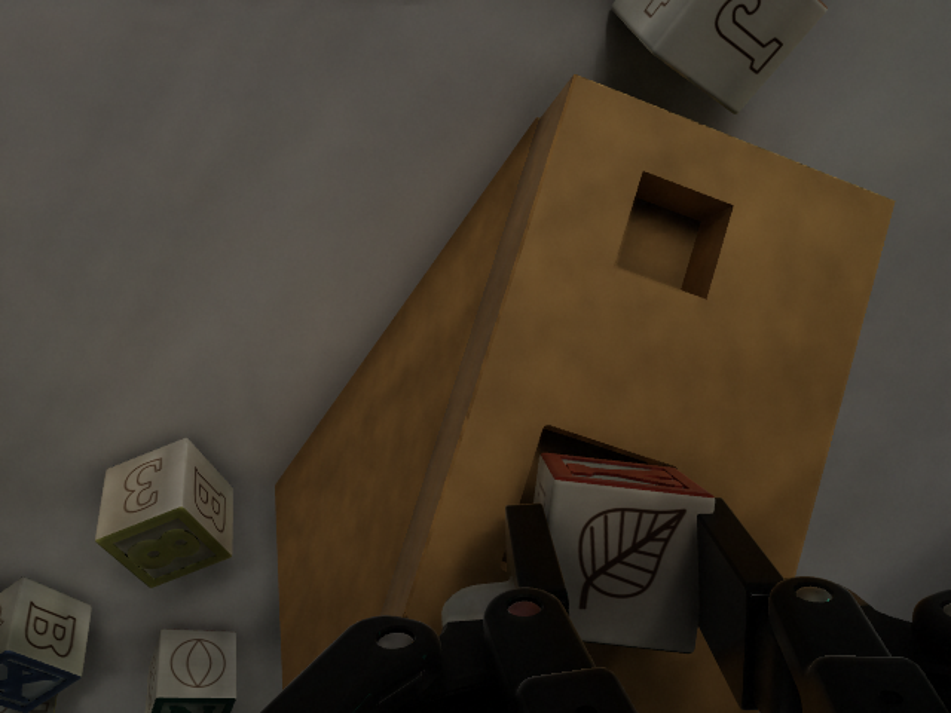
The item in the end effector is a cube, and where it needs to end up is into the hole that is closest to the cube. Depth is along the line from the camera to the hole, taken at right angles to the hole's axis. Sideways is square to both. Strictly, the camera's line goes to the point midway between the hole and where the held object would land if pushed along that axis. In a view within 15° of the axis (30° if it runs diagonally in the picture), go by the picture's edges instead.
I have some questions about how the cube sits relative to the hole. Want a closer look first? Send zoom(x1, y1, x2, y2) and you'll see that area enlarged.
zoom(390, 320, 760, 690)
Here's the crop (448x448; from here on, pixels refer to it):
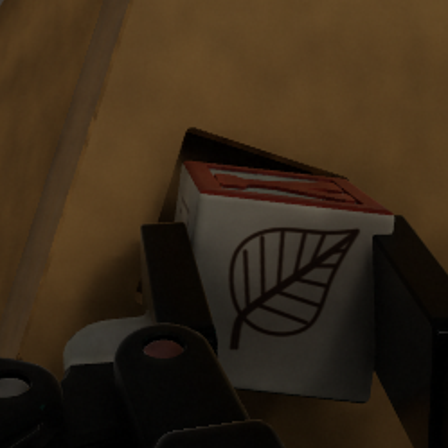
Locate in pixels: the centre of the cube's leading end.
(254, 250)
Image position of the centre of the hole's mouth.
(244, 238)
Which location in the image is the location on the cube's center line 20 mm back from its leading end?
(274, 281)
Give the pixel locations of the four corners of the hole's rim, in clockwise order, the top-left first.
(187, 125), (351, 179), (301, 351), (133, 301)
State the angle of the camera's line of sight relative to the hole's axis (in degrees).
19
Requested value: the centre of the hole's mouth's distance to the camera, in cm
20.0 cm
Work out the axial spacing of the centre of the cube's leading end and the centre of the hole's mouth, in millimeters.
4.7
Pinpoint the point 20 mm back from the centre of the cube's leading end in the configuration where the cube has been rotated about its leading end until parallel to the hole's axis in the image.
(293, 267)
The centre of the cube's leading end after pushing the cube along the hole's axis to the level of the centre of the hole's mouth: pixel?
(246, 247)
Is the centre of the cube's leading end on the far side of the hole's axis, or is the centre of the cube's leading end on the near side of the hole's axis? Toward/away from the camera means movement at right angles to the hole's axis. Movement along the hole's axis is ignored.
Far side
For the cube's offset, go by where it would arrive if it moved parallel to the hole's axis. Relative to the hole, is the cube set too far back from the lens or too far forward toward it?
Too far back from the lens, 0.9 mm.
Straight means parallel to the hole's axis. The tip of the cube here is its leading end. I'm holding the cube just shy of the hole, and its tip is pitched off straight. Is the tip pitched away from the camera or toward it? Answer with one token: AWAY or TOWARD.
AWAY
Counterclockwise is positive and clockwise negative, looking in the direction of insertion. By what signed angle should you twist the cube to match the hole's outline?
-12°
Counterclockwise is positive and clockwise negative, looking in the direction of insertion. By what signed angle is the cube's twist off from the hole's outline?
+12°
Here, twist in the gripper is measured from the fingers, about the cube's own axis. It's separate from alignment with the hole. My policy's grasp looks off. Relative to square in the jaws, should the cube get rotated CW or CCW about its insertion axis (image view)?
CCW
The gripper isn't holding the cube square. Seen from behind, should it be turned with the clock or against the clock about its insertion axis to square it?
It should be turned against the clock.
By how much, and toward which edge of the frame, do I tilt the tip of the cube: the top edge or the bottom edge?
9° toward the bottom edge
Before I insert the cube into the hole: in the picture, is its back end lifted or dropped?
Dropped
